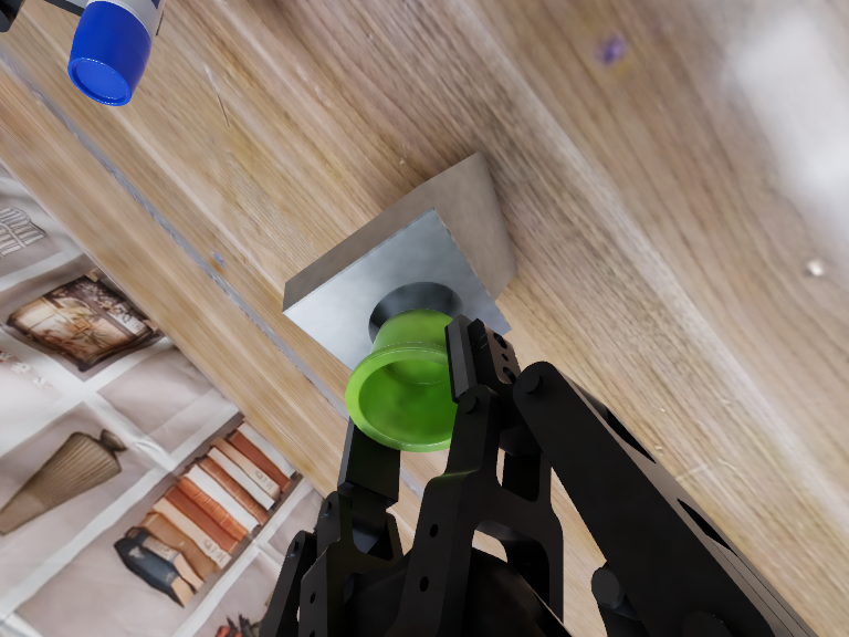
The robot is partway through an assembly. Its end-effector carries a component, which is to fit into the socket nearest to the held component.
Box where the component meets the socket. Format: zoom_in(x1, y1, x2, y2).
zoom_in(310, 250, 510, 450)
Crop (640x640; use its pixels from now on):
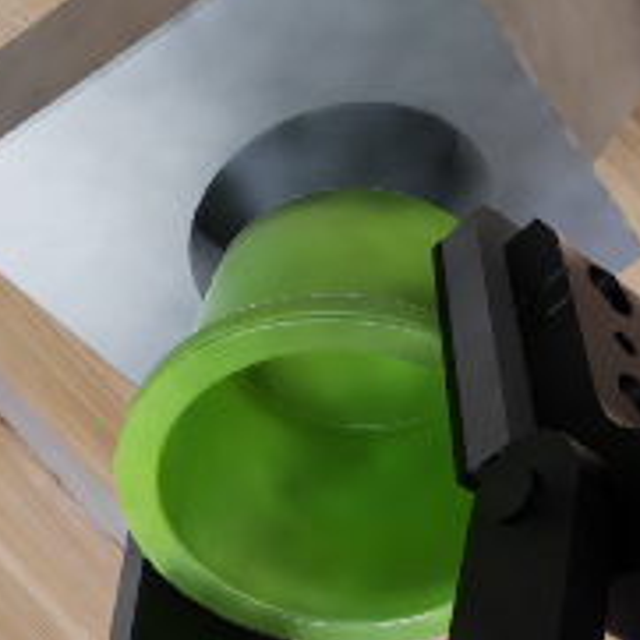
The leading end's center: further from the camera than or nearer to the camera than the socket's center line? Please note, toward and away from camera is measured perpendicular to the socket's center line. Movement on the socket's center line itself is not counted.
Further
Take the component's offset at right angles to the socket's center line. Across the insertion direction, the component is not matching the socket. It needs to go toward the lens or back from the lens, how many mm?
Toward the lens, 6 mm.
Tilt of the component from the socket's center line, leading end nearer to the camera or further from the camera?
Further
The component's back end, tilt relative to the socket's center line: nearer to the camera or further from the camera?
Nearer
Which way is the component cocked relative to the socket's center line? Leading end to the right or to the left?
Right
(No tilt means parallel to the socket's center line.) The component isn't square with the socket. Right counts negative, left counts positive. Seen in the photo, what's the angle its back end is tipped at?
14°
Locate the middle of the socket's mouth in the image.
[347, 238]
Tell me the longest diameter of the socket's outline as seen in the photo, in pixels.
316
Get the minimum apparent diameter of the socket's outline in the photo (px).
246
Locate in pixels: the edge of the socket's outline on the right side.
[496, 186]
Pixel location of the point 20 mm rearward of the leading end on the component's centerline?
[350, 410]
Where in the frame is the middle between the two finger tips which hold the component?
[356, 423]
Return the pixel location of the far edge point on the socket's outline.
[384, 345]
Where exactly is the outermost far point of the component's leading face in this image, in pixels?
[392, 421]
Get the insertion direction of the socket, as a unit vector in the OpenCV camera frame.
[-0.23, -0.58, 0.78]
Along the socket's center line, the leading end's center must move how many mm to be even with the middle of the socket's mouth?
9 mm
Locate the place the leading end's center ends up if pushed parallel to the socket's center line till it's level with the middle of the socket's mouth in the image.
[345, 271]
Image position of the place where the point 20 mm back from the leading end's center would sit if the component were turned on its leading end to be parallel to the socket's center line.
[395, 416]
